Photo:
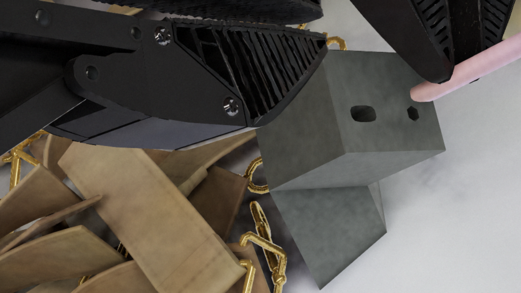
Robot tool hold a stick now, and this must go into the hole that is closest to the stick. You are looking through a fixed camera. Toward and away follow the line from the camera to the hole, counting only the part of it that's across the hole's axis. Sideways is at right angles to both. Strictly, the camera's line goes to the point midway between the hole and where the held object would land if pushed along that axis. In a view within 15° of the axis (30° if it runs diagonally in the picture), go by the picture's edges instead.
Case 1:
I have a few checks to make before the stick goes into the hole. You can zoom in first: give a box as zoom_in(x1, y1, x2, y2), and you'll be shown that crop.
zoom_in(271, 0, 521, 250)
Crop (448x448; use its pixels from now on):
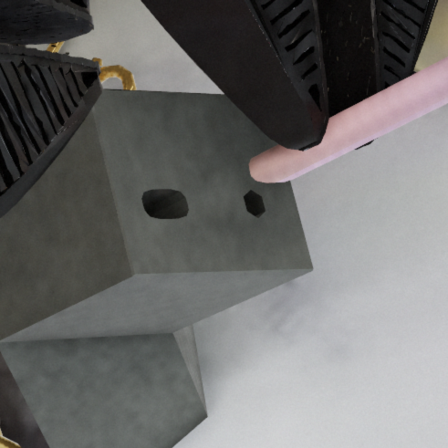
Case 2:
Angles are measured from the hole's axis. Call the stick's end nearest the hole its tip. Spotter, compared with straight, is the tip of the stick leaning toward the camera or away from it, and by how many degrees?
Away from the camera, 5°
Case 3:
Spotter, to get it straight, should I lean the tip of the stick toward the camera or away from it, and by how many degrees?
Toward the camera, 5°
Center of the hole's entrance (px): [165, 204]
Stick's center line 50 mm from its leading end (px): [443, 82]
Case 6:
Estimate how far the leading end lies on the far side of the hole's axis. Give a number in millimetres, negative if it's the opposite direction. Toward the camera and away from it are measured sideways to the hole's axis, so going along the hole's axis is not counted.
7.5
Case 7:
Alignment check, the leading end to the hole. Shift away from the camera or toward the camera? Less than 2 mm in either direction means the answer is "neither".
Toward
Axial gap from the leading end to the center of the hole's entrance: 21.5 mm
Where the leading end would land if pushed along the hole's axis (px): [195, 207]
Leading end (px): [266, 171]
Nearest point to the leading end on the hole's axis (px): [236, 167]
